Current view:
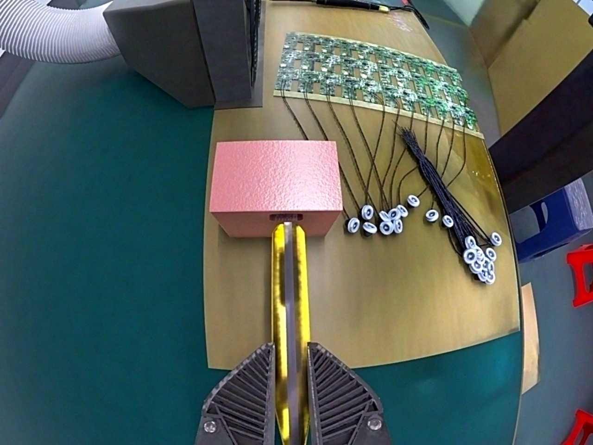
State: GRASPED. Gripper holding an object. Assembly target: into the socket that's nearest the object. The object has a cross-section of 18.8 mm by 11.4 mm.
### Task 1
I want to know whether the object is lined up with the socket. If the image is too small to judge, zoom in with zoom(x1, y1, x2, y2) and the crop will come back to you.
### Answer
zoom(190, 170, 380, 360)
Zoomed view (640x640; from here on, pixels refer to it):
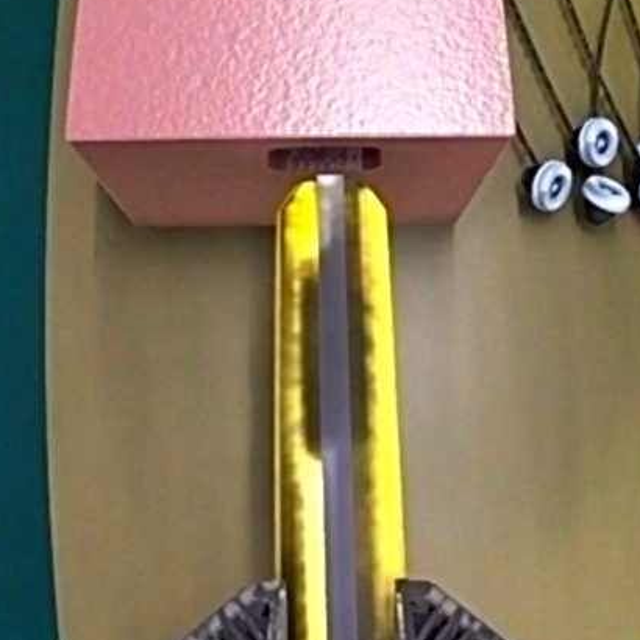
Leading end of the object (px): [330, 193]
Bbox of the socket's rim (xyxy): [265, 146, 384, 170]
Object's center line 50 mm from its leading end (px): [337, 472]
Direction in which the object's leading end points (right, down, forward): [-0.03, -0.85, 0.53]
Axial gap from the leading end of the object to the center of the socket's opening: 8.0 mm
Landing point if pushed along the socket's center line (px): [330, 150]
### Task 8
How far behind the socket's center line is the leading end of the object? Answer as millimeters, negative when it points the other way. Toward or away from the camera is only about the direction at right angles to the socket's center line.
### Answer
-5.0
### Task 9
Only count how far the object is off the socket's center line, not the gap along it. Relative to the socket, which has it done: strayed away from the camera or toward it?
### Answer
toward
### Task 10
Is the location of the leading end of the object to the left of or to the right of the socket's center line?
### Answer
Right
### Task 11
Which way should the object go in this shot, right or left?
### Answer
It should go left.
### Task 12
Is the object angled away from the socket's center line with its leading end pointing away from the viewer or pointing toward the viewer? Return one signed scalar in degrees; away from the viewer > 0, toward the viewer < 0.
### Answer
15
